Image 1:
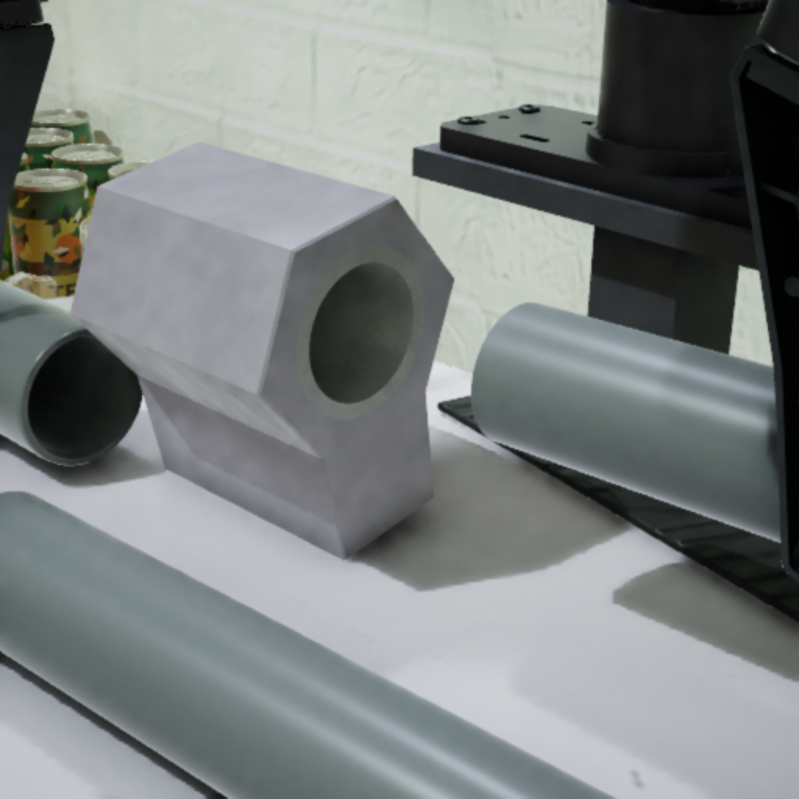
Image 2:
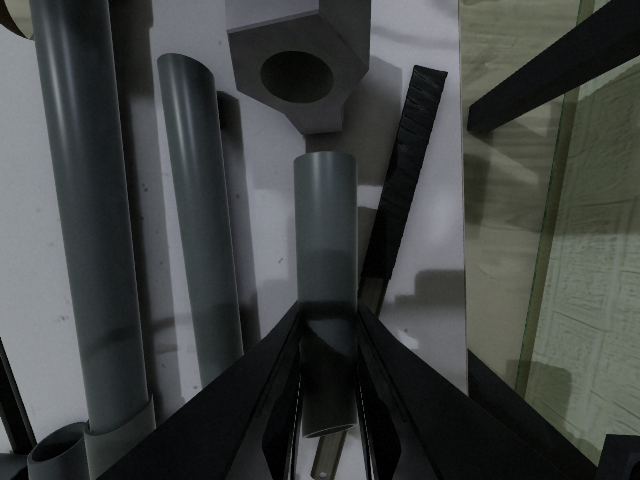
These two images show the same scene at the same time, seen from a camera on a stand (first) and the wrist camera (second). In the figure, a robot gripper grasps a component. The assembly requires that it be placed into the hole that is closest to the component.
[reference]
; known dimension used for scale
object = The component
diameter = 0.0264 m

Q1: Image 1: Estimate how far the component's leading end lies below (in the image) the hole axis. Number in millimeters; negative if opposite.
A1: -3.0

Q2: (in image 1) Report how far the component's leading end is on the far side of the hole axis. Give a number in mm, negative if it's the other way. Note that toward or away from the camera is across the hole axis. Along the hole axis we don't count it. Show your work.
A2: Image 1: leading end at [516, 372], hole at [363, 333]
Image 2: leading end at [325, 162], hole at [297, 82]
Let g be the gap along the axis, d the offset away from image 1's camera, and s the offset downward in image 1
s ≈ -3.0 mm
In image 1 it looks 28.7 mm out along the axis: 0.75 g + 0.67 d = 28.7
In image 2 it looks 10.9 mm across the axis (right is positive): 0.94 d - 0.35 s = 10.9
Solving: g = 28.9 mm, d = 10.5 mm
=> +10.5
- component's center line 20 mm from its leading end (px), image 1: [606, 400]
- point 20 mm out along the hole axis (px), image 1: [440, 362]
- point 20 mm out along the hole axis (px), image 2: [298, 137]
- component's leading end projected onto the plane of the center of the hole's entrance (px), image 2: [325, 85]
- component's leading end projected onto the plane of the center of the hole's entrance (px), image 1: [402, 331]

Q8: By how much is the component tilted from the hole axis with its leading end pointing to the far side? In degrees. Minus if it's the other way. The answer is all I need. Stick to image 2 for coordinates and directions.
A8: +1
